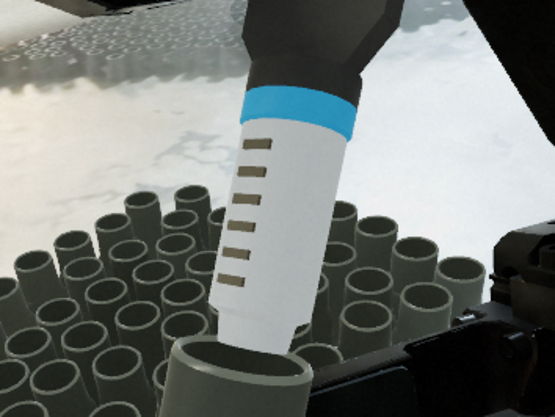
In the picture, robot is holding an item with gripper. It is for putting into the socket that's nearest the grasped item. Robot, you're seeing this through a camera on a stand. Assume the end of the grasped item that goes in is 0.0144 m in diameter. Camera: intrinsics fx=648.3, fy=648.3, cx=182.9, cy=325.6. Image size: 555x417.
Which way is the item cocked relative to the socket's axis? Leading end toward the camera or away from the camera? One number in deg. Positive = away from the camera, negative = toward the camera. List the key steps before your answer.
If it were straight, the item would be seen about 77° from end-on
It's seen about 85° from end-on
Its tail end leans 85 - 77 = 8° away from the camera, so its leading end points toward the camera
So: -8

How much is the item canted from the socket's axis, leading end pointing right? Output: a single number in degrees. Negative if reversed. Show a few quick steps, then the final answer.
Leading end at [251, 346]
30 mm back along its center line: [294, 134]
If it were straight, that would be at [292, 128]
The difference has a component of 2.5 px right
At about 7.47 px/mm, that's 2.5 / 7.47 = 0.3 mm
Its tail end leans asin(0.3 / 30) = 1° that way, so its leading end points left
So: -1

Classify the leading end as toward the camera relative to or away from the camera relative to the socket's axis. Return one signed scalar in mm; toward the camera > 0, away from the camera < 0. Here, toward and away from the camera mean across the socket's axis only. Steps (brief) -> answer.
Leading end at [251, 346], socket at [242, 354]
Gap along the axis ≈ 2.0 mm
Pushed straight in, it lands at [249, 360]
Its miss has a component of 4.1 px toward the camera
Scale that way ≈ 1.7 px/mm
Offset = 4.1 / 1.7 = 2.4 mm
So: 2.4

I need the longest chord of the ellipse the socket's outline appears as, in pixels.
127 px

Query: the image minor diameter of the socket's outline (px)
31 px

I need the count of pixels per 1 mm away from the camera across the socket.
1.7

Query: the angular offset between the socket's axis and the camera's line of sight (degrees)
76°

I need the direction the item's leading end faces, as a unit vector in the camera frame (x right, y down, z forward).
[-0.19, 0.98, 0.08]

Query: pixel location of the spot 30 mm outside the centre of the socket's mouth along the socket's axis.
[281, 144]
